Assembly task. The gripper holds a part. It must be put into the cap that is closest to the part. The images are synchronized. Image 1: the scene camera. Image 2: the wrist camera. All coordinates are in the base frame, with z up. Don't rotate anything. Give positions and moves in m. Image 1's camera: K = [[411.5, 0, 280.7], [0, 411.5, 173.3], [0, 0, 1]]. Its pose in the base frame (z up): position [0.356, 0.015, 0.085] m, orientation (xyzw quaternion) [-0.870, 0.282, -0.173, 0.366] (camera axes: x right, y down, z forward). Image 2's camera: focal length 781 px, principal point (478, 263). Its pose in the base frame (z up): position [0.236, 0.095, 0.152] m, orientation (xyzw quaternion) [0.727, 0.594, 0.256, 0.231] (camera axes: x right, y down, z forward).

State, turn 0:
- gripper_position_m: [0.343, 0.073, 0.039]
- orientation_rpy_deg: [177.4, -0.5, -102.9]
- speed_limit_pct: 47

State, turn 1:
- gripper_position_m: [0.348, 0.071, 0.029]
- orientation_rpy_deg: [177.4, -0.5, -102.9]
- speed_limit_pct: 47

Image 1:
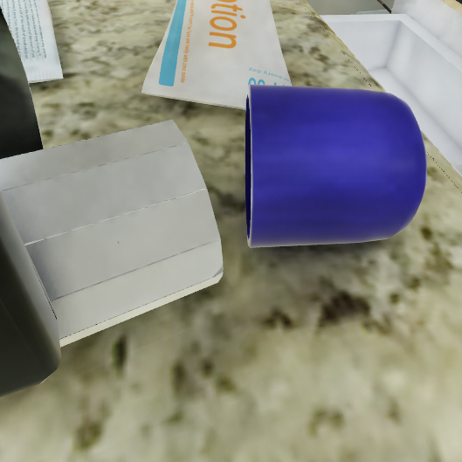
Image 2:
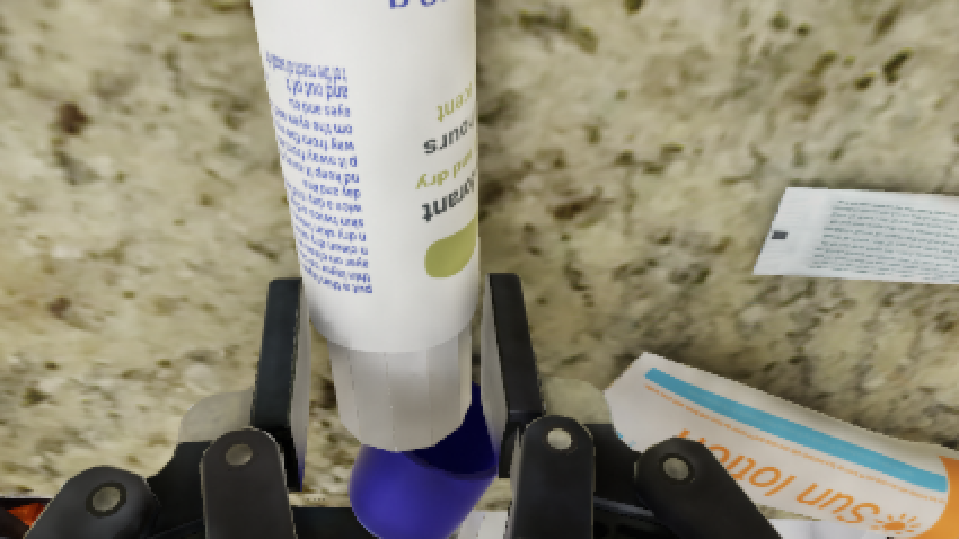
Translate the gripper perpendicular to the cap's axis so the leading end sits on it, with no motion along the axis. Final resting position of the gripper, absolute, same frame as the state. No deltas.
[0.357, 0.085, 0.022]
